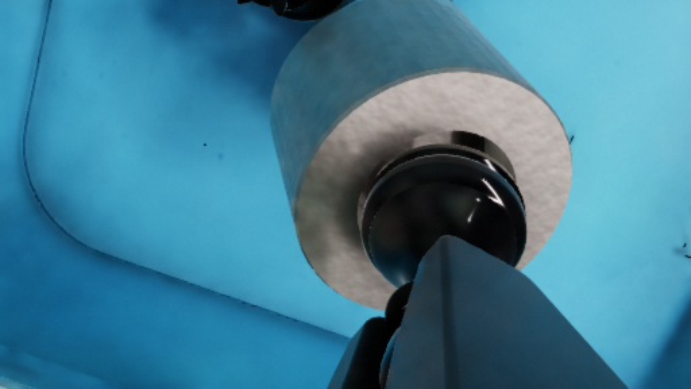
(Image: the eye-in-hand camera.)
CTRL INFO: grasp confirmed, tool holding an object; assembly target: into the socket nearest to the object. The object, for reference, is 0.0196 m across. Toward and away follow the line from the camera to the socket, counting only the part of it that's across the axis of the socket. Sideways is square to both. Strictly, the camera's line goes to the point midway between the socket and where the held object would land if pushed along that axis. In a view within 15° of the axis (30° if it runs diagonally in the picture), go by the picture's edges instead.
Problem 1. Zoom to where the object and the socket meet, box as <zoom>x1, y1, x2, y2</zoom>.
<zoom>290, 40, 550, 300</zoom>
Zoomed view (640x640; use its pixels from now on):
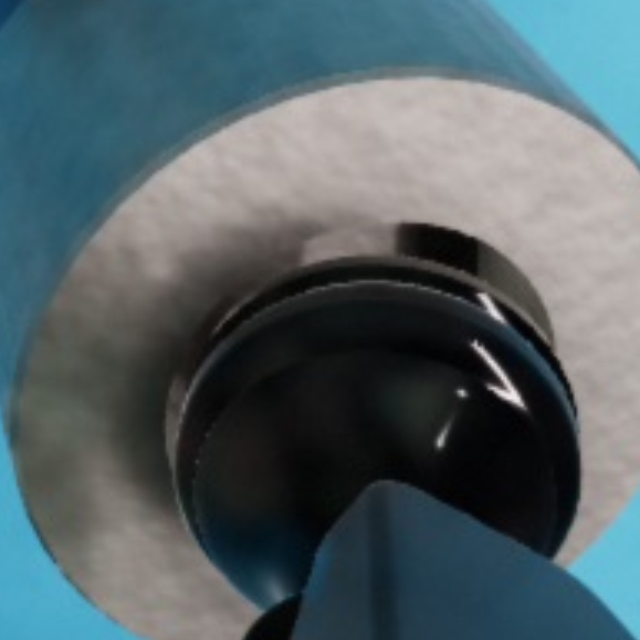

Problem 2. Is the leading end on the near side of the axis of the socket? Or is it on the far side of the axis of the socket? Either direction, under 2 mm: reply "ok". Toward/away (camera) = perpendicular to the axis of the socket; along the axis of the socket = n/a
ok

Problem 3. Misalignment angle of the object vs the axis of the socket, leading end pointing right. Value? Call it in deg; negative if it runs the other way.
18

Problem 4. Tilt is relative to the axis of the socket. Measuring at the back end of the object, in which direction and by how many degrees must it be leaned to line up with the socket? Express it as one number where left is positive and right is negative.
-18°
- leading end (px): [378, 416]
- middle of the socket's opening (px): [363, 403]
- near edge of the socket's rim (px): [280, 253]
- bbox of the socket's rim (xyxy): [166, 221, 556, 566]
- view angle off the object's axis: 34 degrees
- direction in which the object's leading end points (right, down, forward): [0.14, -0.54, 0.83]
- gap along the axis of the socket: 0.4 cm
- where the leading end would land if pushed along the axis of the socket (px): [357, 379]
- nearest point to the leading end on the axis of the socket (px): [383, 440]
